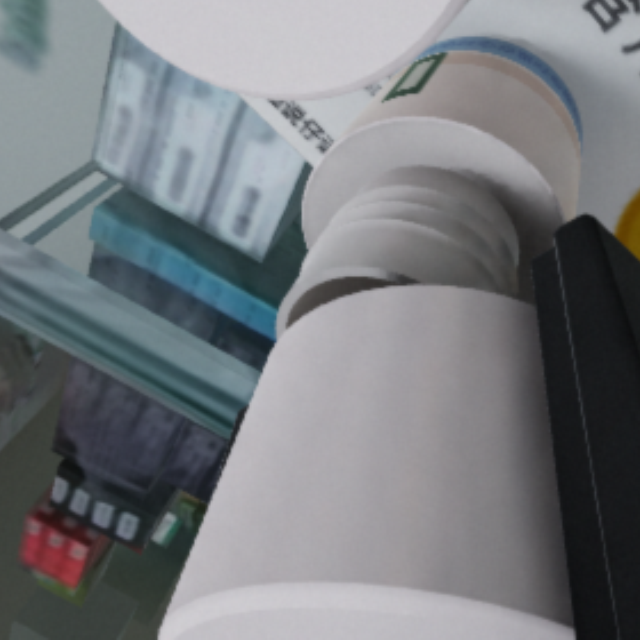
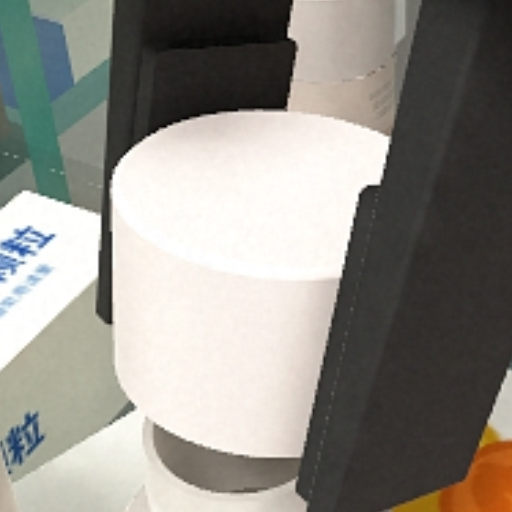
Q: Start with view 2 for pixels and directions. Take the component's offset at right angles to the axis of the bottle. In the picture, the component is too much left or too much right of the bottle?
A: Too much right
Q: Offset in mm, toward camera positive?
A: -7.9 mm
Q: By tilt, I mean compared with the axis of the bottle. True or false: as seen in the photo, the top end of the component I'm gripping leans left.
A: False
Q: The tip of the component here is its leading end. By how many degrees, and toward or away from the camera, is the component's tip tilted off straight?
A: 6 degrees, toward the camera.
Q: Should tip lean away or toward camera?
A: away
